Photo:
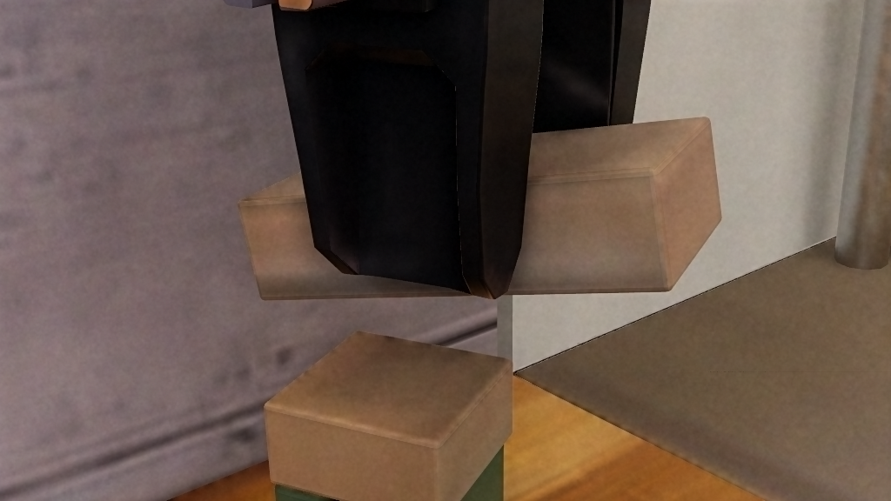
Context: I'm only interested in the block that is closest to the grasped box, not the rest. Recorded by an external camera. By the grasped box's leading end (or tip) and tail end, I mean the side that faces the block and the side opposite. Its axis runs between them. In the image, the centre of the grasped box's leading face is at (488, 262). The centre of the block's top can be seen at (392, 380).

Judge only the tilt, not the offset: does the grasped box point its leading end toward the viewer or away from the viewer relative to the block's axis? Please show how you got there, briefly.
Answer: If it were straight, the grasped box would be seen about 69° from end-on
It's seen about 74° from end-on
Its tail end leans 74 - 69 = 5° away from the viewer, so its leading end points toward the viewer
So: Toward
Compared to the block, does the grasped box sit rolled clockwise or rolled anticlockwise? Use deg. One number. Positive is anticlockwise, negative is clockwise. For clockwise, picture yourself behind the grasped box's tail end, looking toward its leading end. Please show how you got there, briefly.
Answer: Across its leading end, its midline runs from (313, 268) to (700, 254)
Matched to the block, that would run from (312, 269) to (700, 253)
So it's rolled about 0°
So: 0
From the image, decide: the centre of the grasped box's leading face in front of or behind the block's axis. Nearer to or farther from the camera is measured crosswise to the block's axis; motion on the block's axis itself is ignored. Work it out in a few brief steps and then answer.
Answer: Leading end at (488, 262), block at (392, 380)
Gap along the axis ≈ 23.6 mm
Pushed straight on, it lands at (489, 411)
Its miss has a component of 33.6 px toward the viewer
Scale that way ≈ 3.17 px/mm
Offset = 33.6 / 3.17 = 10.6 mm
So: In front
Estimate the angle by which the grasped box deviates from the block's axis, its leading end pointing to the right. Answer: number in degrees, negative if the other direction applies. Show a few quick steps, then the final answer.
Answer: Leading end at (488, 262)
10 mm back along its center line: (475, 193)
If it were straight, that would be at (488, 193)
The difference has a component of 11.9 px to the left
At about 7.31 px/mm, that's 11.9 / 7.31 = 1.6 mm
Its tail end leans asin(1.6 / 10) = 9° that way, so its leading end points to the right
So: 9
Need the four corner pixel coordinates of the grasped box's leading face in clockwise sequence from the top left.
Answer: (258, 302), (359, 240), (724, 220), (672, 294)
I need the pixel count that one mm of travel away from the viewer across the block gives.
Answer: 3.0
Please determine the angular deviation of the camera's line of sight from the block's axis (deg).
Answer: 62
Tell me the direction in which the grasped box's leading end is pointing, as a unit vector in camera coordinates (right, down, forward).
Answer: [0.18, 0.95, 0.26]
